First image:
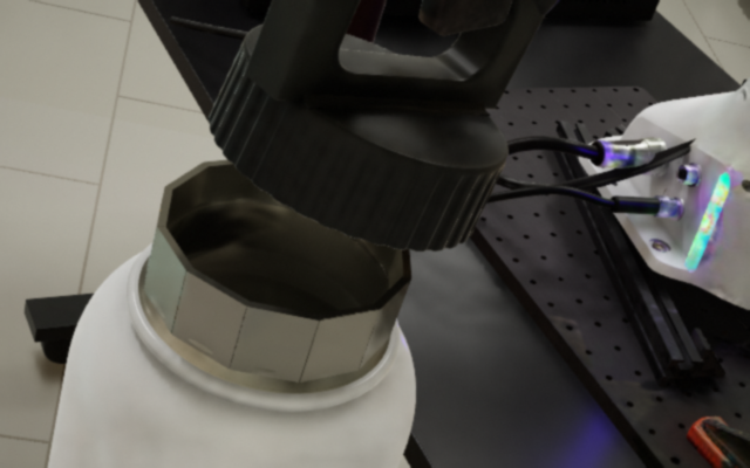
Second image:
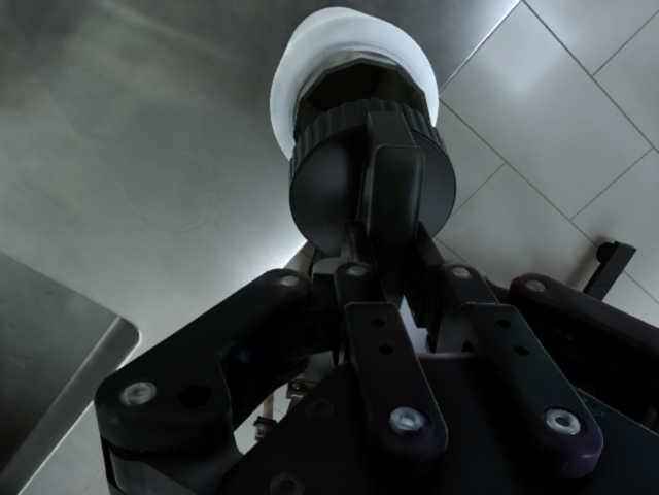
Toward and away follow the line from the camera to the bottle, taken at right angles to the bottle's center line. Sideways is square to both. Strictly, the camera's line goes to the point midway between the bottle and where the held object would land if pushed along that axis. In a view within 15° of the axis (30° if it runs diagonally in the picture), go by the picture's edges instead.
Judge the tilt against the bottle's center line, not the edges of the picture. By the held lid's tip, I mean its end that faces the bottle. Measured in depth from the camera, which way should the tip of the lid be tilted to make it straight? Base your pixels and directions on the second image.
Away from the camera
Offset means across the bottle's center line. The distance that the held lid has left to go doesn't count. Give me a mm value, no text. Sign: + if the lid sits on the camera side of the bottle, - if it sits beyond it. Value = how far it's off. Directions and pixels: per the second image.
-14.4
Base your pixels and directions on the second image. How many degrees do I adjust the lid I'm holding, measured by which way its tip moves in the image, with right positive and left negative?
-4°
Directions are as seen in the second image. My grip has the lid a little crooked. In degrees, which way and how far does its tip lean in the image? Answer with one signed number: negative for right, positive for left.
-4°
